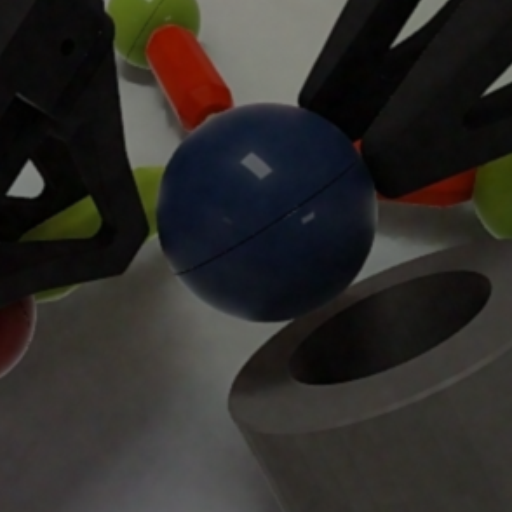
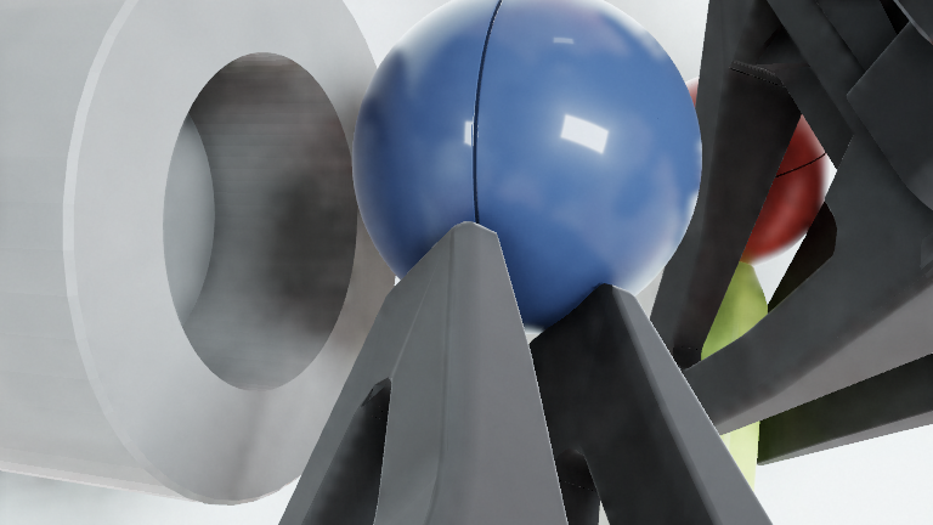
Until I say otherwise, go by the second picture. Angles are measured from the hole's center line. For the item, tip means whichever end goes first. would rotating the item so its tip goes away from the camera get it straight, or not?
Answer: yes
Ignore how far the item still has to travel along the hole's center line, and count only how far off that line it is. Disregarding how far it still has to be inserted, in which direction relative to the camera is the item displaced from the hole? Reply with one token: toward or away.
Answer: away
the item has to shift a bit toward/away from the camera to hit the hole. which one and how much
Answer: toward, 4.1 mm
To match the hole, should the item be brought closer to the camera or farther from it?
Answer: Closer
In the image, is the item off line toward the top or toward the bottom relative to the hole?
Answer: Toward the top
